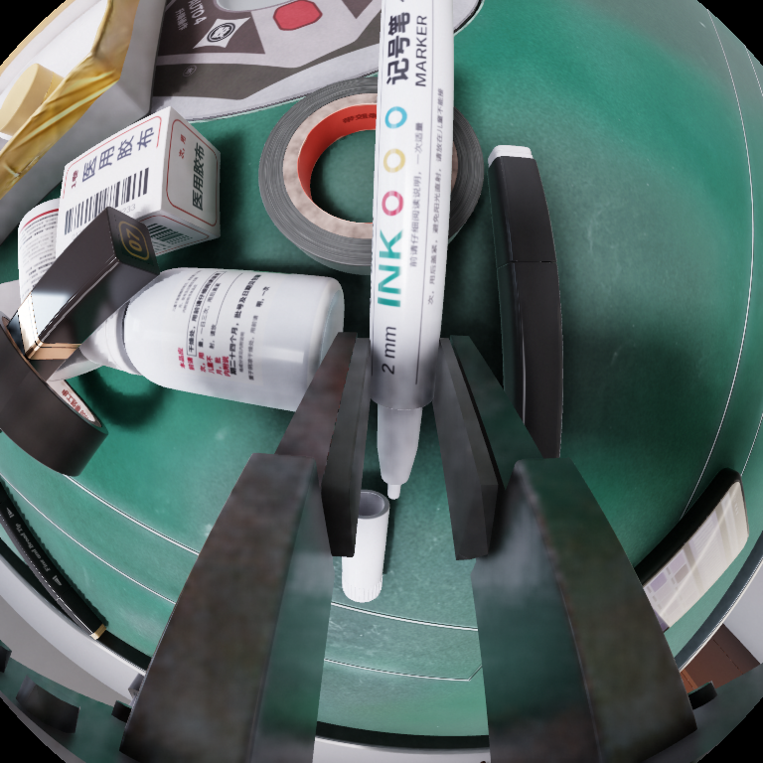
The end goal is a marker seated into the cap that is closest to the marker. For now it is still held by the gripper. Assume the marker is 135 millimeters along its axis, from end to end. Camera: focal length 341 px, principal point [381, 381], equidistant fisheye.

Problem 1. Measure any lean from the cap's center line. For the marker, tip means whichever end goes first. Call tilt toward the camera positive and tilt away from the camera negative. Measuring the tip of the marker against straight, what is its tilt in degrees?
-7°
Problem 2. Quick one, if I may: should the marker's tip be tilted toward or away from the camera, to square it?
Toward
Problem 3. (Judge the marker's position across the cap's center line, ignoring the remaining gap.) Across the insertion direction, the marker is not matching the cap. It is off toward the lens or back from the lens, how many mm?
Toward the lens, 4 mm.
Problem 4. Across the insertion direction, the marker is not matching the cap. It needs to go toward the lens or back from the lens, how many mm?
Back from the lens, 4 mm.
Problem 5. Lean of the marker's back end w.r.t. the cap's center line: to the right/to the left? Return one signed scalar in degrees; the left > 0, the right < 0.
1
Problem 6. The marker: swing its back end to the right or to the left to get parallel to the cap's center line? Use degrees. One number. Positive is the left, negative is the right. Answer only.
-1
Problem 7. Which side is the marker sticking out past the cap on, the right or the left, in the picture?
right
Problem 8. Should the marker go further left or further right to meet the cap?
left
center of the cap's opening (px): [365, 503]
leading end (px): [393, 497]
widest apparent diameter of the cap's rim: 38 px
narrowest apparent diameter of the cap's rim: 23 px
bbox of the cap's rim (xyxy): [346, 492, 383, 515]
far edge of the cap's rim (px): [366, 492]
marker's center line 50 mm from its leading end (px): [405, 317]
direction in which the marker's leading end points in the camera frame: [-0.03, 0.91, 0.42]
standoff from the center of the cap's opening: 6 mm
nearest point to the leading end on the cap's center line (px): [365, 487]
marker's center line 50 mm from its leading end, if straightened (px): [408, 313]
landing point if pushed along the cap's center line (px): [391, 514]
